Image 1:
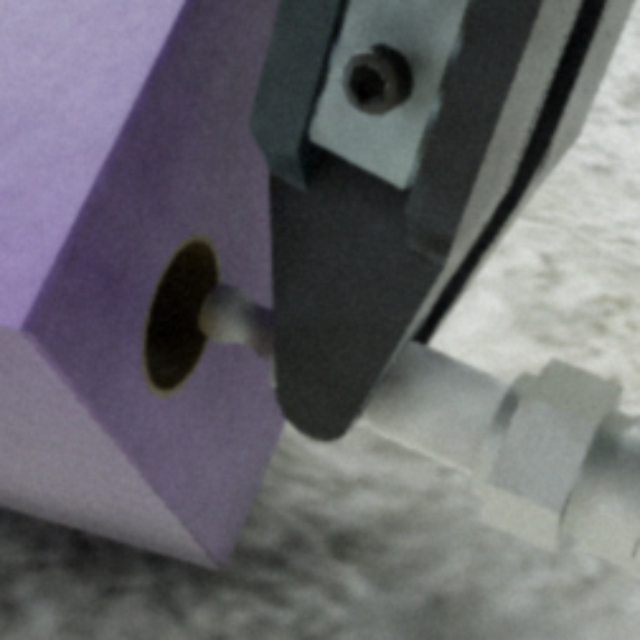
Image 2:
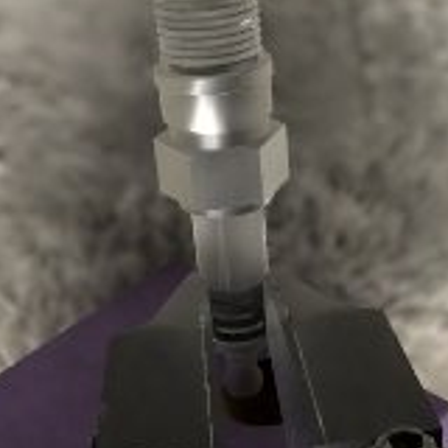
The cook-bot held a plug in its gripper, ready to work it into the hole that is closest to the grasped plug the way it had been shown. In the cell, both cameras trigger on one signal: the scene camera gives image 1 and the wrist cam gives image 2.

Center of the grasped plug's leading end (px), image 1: (213, 308)
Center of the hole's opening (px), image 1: (183, 316)
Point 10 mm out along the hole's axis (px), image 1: (272, 340)
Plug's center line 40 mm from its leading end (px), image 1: (553, 455)
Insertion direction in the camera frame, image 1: [-0.96, -0.26, 0.11]
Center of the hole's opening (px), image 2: (269, 390)
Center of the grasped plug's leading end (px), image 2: (244, 387)
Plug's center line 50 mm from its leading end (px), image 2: (215, 90)
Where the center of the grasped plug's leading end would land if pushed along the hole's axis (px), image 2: (245, 393)
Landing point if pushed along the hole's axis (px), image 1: (200, 304)
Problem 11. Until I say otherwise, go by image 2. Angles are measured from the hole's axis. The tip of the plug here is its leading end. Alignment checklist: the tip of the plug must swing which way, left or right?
right
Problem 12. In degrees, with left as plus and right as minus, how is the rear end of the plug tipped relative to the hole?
-5.8°
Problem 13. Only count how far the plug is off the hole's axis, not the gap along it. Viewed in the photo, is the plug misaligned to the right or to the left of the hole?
Left
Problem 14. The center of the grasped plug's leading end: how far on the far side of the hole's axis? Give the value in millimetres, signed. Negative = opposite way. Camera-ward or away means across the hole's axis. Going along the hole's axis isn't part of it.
0.5
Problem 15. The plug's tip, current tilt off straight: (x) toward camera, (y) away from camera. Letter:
x
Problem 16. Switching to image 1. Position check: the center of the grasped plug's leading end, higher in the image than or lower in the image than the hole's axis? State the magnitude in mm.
Higher, 1.6 mm
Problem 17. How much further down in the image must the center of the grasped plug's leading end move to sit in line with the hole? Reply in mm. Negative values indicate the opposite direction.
1.6
